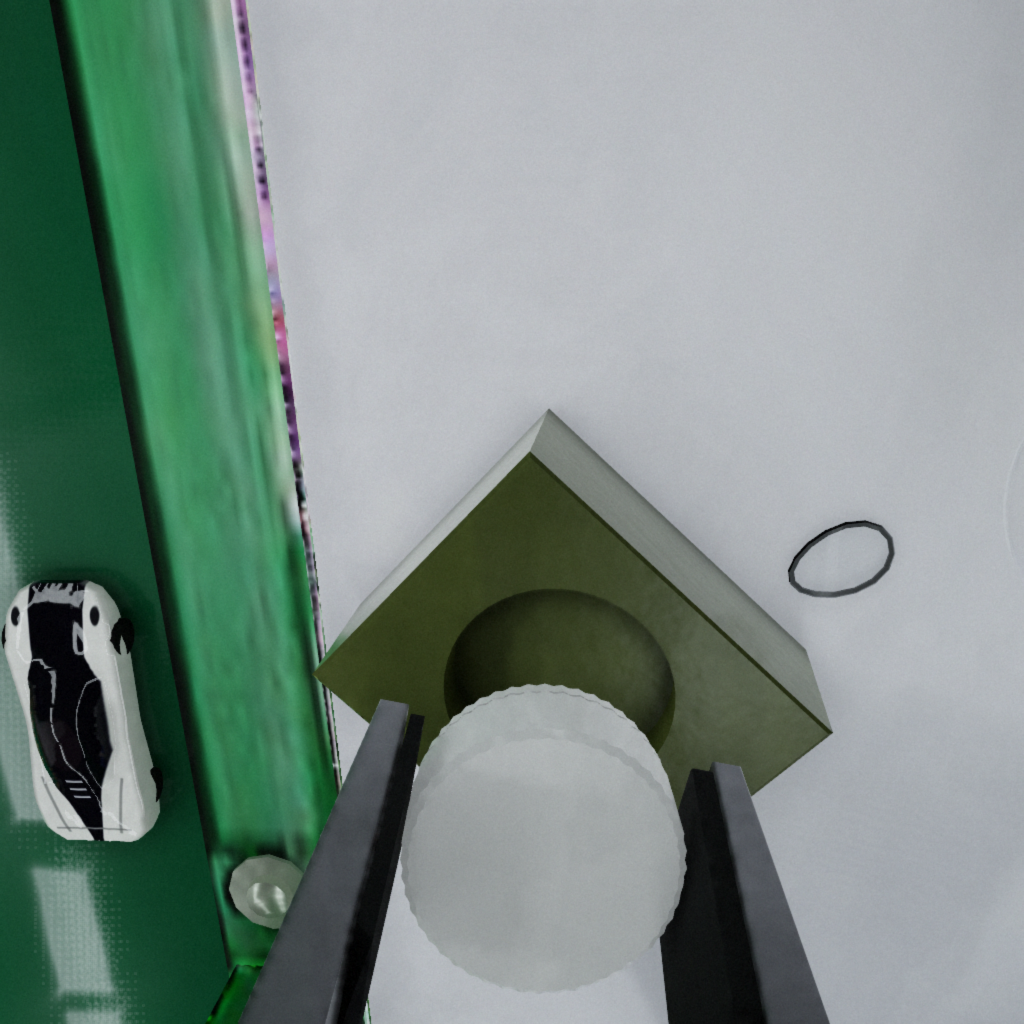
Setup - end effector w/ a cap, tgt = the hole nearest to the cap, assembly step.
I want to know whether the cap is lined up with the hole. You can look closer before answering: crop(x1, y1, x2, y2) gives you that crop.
crop(320, 440, 840, 960)
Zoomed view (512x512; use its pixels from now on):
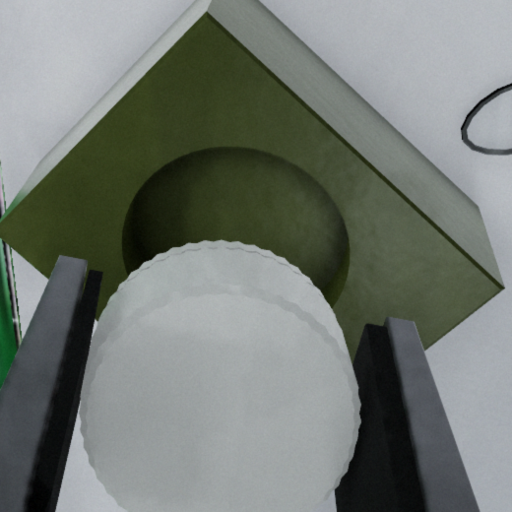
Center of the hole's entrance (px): (234, 252)
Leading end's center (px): (217, 359)
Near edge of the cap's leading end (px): (236, 240)
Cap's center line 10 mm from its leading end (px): (218, 390)
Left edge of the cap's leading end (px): (93, 339)
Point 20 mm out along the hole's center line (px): (223, 311)
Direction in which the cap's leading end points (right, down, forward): [0.01, -0.16, 0.99]
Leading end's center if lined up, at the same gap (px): (214, 359)
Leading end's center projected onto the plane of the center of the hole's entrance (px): (236, 252)

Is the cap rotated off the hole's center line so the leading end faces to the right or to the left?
Left

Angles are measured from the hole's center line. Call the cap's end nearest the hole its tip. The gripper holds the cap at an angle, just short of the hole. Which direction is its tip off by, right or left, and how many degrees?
Left, 6 degrees

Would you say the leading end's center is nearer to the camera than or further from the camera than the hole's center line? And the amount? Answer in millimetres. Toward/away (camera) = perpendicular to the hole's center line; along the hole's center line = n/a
0.1 mm nearer

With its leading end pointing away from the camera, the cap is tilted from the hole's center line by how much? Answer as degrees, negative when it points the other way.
+10

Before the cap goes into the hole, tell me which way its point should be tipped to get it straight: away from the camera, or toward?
Toward
